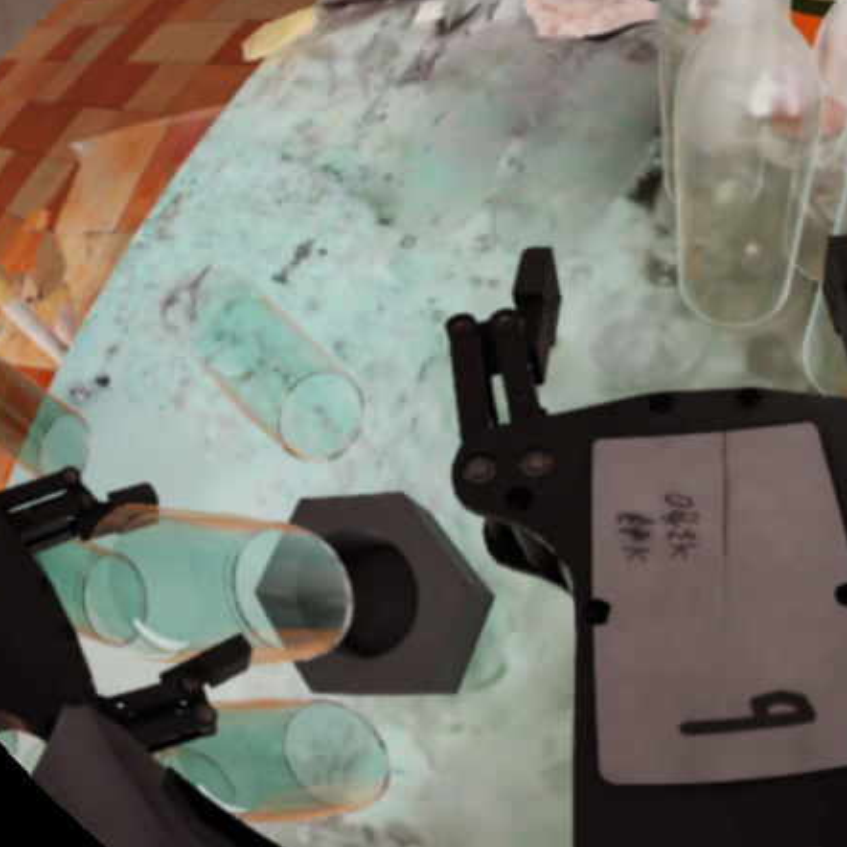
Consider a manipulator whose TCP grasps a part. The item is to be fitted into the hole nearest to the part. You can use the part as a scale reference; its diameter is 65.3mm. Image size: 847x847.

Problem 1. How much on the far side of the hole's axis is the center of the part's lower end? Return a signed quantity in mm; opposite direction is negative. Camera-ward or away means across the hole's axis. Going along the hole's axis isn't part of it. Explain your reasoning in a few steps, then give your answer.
Leading end at (290, 591), hole at (354, 592)
Gap along the axis ≈ 24.8 mm
Pushed straight in, it lands at (316, 600)
Its miss has a component of 35.6 px further from the camera
Scale that way ≈ 1.84 px/mm
Offset = 35.6 / 1.84 = 19.3 mm
Answer: 19.3
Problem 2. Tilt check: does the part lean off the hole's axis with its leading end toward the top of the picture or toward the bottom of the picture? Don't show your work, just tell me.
up
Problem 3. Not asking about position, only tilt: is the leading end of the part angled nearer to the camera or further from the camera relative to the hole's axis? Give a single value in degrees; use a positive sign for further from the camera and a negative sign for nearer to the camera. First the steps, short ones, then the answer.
Leading end at (290, 591)
50 mm back along its center line: (233, 589)
If it were straight, that would be at (227, 566)
The difference has a component of 11.0 px nearer to the camera
At about 2.05 px/mm, that's 11.0 / 2.05 = 5.4 mm
Its tail end leans asin(5.4 / 50) = 6° that way, so its leading end points further from the camera
Answer: 6
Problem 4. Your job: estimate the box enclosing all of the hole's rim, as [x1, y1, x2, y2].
[296, 528, 418, 658]
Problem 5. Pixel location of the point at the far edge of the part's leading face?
(233, 568)
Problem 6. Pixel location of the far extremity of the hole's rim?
(297, 573)
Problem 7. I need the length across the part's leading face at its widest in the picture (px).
141 px
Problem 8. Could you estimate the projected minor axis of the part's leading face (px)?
114 px
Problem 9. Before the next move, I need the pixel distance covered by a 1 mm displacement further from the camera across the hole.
1.9
